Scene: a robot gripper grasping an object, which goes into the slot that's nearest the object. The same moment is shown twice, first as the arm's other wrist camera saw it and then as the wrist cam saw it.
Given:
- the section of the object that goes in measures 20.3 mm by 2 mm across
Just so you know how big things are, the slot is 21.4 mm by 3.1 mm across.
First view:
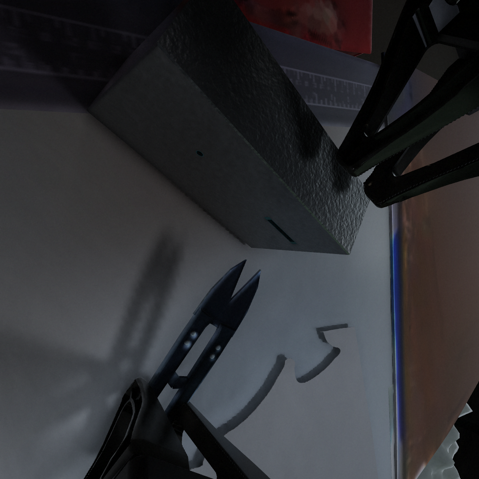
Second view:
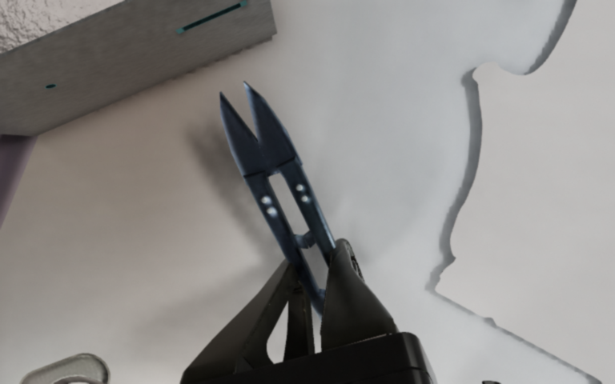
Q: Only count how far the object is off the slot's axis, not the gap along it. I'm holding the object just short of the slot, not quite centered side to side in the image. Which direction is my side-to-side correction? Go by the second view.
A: Rightward.
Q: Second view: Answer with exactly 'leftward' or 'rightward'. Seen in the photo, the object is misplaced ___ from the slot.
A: leftward
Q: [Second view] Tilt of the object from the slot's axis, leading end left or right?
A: left
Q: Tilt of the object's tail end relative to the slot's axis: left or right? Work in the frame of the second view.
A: right
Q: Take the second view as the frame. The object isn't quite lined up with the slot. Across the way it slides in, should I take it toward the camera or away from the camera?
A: toward
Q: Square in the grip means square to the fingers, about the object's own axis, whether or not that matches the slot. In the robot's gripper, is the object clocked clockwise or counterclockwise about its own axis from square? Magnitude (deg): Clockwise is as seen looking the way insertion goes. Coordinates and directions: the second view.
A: 1° counterclockwise
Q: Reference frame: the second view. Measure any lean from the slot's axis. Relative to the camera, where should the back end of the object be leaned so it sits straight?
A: Toward the camera
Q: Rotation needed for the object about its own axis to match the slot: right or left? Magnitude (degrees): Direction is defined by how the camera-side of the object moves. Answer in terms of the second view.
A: 13° right
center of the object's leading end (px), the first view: (253, 264)
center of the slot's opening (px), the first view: (281, 231)
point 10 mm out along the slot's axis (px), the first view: (273, 247)
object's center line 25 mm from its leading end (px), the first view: (225, 306)
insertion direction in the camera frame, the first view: [0.43, -0.85, 0.32]
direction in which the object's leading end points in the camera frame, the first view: [0.55, -0.83, 0.11]
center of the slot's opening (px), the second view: (211, 17)
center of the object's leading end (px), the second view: (231, 86)
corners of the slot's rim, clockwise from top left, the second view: (181, 28), (239, 2), (241, 6), (184, 31)
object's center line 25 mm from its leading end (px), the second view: (261, 148)
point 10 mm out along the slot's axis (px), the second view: (223, 45)
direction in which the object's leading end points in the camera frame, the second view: [-0.39, -0.86, -0.34]
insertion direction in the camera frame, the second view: [-0.38, -0.92, -0.10]
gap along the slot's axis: 23 mm
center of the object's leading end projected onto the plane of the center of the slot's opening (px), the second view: (206, 26)
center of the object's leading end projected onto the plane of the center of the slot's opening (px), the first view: (270, 227)
